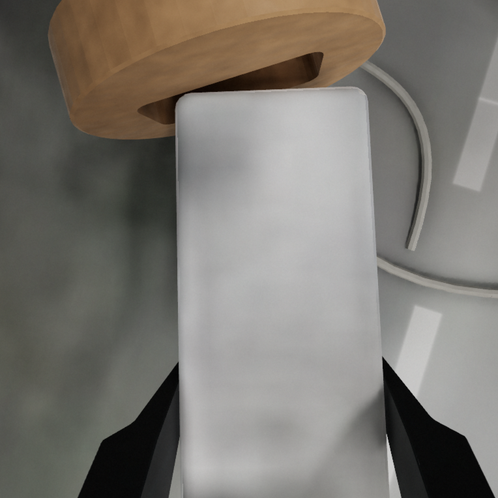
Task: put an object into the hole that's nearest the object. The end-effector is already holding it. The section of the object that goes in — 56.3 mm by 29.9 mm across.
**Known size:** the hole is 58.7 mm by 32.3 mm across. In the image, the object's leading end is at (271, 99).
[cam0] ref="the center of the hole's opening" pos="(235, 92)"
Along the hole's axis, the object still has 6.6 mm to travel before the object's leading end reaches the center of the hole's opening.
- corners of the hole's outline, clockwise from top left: (131, 109), (326, 47), (317, 79), (165, 126)
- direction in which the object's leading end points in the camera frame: [-0.03, -1.00, 0.08]
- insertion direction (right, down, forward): [-0.29, -0.96, 0.04]
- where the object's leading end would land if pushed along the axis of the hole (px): (265, 80)
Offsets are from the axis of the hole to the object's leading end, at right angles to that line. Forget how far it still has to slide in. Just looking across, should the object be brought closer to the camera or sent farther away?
farther away
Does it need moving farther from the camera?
Yes.
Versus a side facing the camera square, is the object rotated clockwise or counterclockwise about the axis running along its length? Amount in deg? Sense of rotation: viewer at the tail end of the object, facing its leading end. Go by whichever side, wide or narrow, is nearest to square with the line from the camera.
counterclockwise, 1°
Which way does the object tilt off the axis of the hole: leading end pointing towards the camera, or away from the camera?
away
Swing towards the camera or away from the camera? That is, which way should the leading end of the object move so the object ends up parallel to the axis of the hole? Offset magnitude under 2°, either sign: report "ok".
towards
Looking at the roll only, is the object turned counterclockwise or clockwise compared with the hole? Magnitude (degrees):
clockwise, 1°
